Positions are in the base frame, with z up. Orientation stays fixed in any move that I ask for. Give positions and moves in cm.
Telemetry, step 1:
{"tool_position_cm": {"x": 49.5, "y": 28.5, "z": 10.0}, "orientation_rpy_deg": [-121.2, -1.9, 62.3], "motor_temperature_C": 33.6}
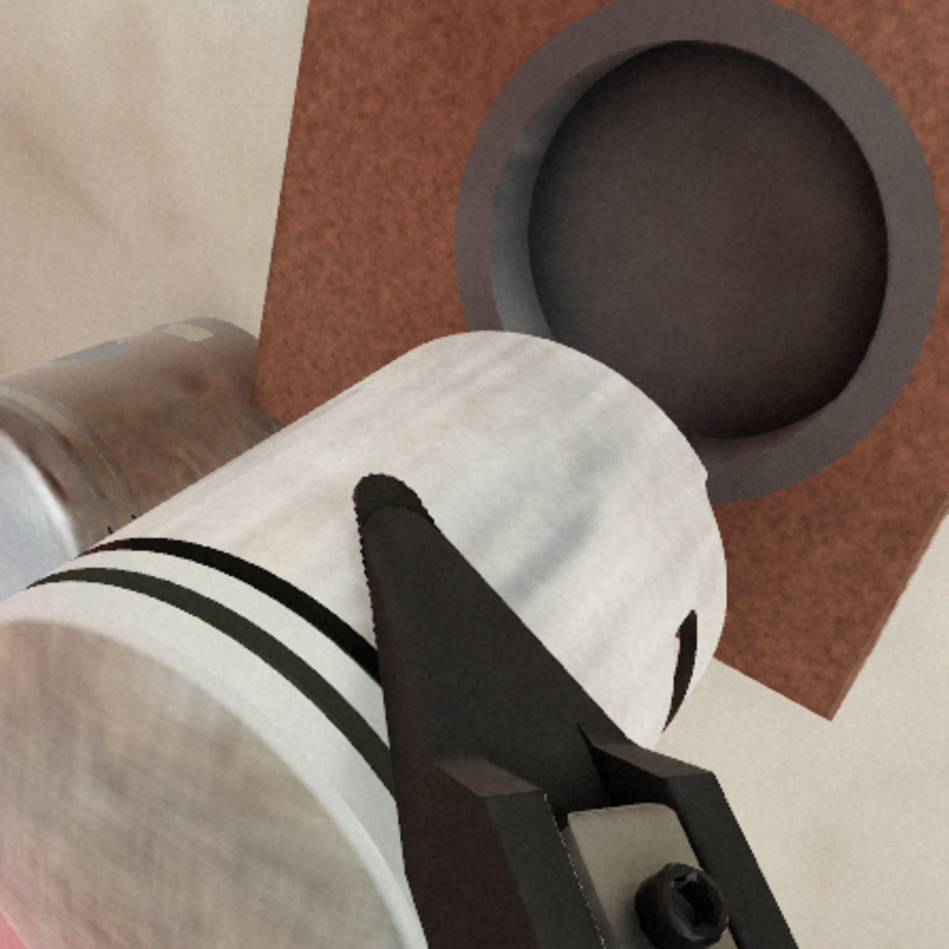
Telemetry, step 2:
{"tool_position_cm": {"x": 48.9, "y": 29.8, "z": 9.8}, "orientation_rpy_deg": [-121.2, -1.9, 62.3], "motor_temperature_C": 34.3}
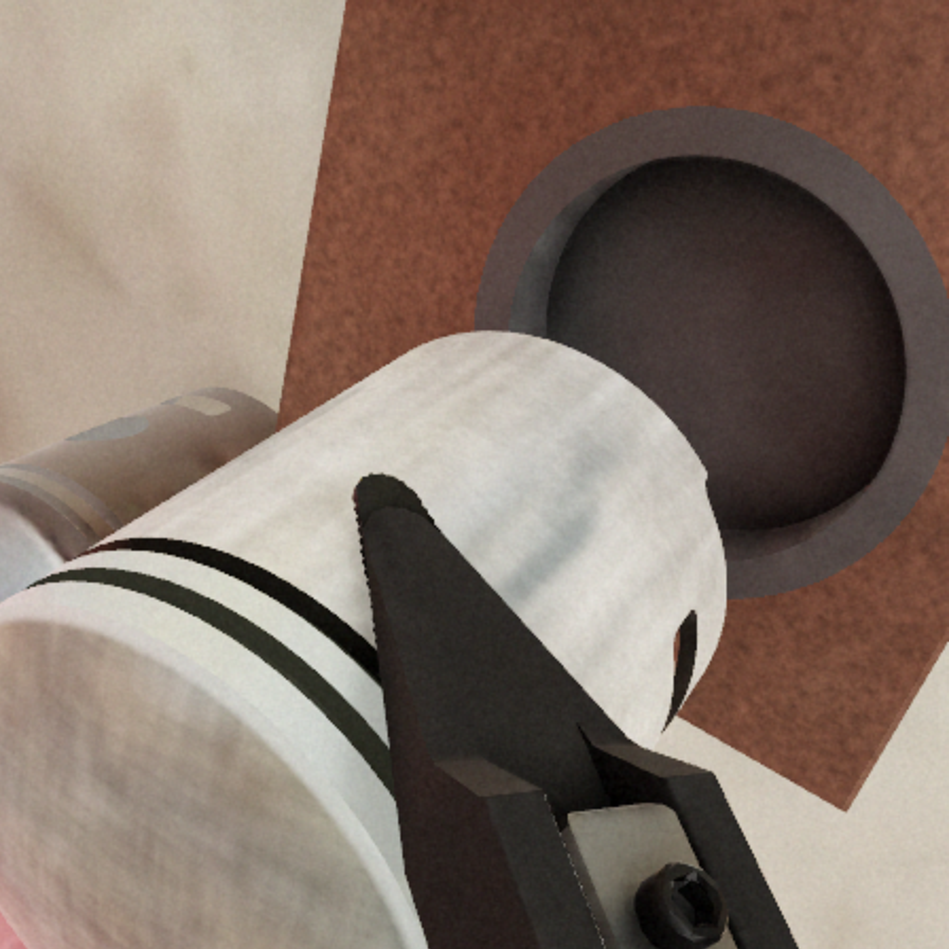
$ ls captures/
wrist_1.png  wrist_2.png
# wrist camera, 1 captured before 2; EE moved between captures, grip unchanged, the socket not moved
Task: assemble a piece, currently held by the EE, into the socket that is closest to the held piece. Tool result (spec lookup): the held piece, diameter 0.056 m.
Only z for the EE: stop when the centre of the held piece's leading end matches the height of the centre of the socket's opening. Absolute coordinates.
{"x": 48.9, "y": 29.8, "z": 6.2}
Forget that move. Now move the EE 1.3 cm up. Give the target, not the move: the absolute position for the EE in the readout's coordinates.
{"x": 48.9, "y": 29.8, "z": 11.1}
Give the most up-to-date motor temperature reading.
34.3 C
